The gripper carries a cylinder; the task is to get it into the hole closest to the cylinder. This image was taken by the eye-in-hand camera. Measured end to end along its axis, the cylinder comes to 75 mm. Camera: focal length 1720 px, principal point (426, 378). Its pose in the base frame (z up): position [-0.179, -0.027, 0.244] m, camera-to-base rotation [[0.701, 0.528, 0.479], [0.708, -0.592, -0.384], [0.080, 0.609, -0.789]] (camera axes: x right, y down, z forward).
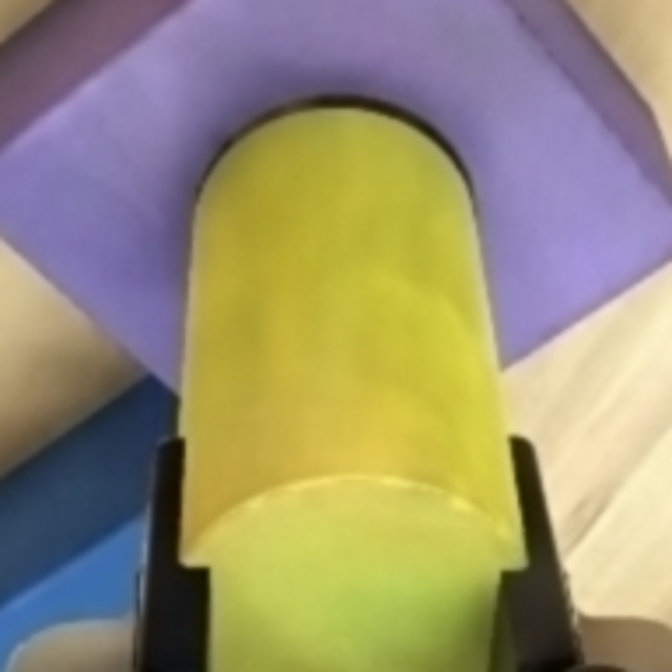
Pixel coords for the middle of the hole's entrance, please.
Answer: (335, 219)
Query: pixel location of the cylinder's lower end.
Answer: (334, 228)
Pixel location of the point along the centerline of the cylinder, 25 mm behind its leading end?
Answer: (339, 336)
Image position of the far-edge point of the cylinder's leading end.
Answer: (342, 340)
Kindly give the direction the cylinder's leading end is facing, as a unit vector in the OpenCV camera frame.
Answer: [-0.07, -0.61, 0.79]
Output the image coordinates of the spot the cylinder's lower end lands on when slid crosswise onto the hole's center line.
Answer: (337, 239)
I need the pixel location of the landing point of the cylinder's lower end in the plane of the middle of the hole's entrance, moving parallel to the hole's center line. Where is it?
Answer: (333, 208)
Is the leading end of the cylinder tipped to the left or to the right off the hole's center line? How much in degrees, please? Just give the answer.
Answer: 1 degree right
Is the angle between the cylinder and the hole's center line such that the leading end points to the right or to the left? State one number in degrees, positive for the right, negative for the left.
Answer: 1
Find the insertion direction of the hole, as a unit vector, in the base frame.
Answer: [0.00, 0.00, -1.00]
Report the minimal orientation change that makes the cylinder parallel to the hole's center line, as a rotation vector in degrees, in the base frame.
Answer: [-1, 0, 0]
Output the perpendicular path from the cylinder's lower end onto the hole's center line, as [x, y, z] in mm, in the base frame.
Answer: [1.5, -1.0, 0.0]
